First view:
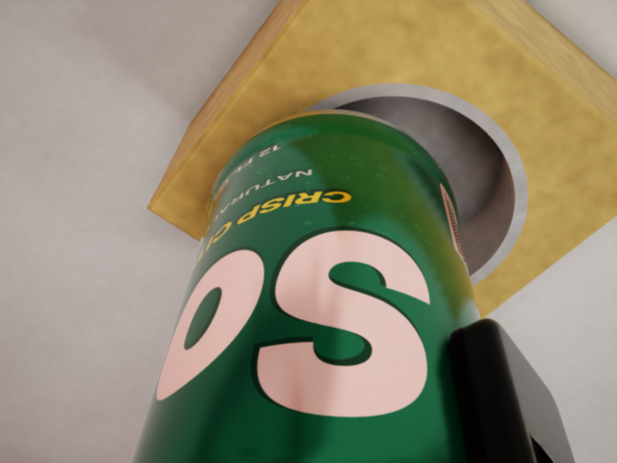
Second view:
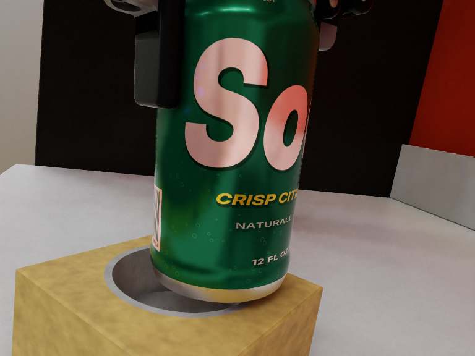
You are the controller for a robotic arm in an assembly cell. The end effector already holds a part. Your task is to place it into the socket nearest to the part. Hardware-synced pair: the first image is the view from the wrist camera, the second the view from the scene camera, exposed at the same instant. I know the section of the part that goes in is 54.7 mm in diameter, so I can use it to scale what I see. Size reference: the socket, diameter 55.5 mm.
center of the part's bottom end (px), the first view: [331, 210]
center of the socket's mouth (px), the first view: [390, 206]
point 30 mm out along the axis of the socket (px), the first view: [388, 291]
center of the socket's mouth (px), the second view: [184, 273]
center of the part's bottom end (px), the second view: [219, 269]
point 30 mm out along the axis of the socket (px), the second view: [194, 202]
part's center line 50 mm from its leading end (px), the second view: [229, 145]
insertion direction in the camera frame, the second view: [-0.15, 0.97, 0.18]
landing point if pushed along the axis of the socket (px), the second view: [217, 278]
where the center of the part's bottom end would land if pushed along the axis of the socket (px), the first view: [333, 200]
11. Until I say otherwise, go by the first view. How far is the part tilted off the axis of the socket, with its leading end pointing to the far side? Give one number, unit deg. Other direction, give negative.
1
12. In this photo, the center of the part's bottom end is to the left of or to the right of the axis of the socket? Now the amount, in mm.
left, 13.4 mm
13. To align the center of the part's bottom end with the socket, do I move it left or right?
right
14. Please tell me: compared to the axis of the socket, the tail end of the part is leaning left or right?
right
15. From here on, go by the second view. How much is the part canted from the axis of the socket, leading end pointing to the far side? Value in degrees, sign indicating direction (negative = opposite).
0
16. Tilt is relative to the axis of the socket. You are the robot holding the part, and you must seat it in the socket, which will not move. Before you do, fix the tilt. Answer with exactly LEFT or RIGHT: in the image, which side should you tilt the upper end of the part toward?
RIGHT
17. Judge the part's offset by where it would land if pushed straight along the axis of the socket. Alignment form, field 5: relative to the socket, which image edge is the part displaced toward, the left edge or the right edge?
Right edge
